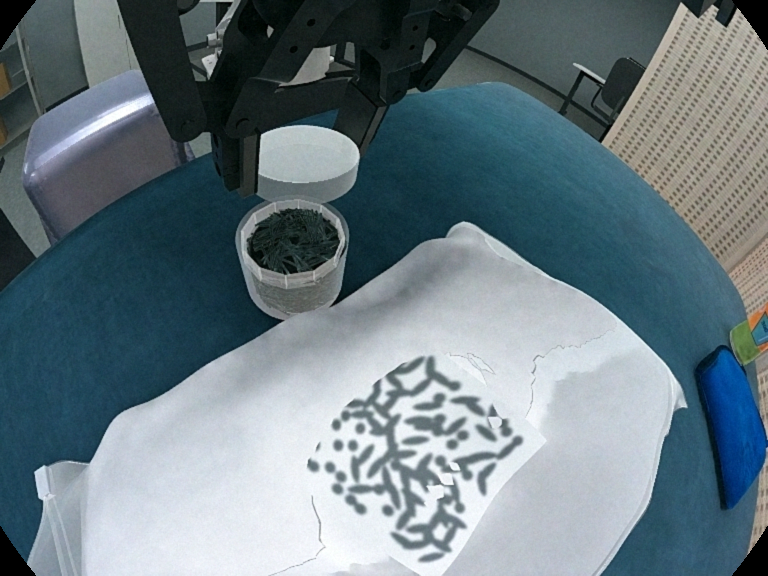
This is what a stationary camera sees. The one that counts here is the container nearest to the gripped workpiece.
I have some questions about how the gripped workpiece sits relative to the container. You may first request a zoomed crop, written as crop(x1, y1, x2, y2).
crop(220, 90, 470, 340)
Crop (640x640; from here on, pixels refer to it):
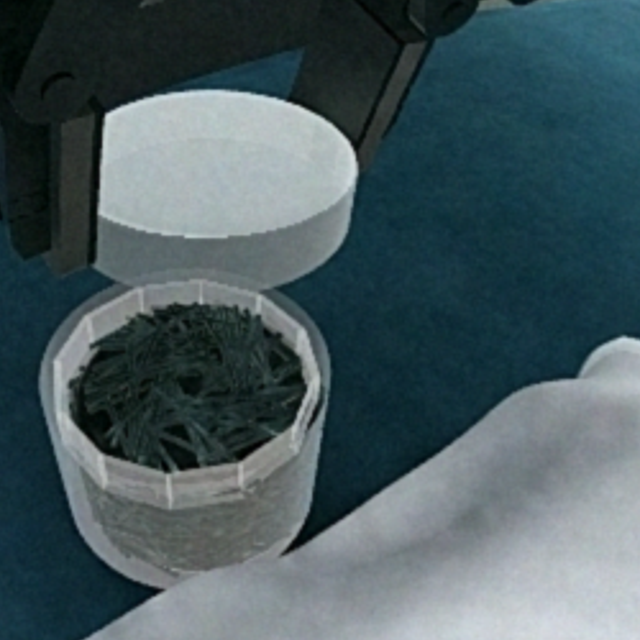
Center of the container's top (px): (184, 368)
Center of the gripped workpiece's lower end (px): (208, 206)
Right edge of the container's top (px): (318, 364)
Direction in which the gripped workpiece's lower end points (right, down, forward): [-0.19, 0.57, 0.80]
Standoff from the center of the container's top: 13 mm
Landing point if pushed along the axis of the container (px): (207, 258)
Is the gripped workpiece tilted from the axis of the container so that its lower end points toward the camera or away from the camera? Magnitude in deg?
Toward, 1°
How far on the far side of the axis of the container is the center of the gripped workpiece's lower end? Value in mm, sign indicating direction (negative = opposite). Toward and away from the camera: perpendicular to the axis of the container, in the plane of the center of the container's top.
30
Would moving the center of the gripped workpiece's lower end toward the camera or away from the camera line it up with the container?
Toward
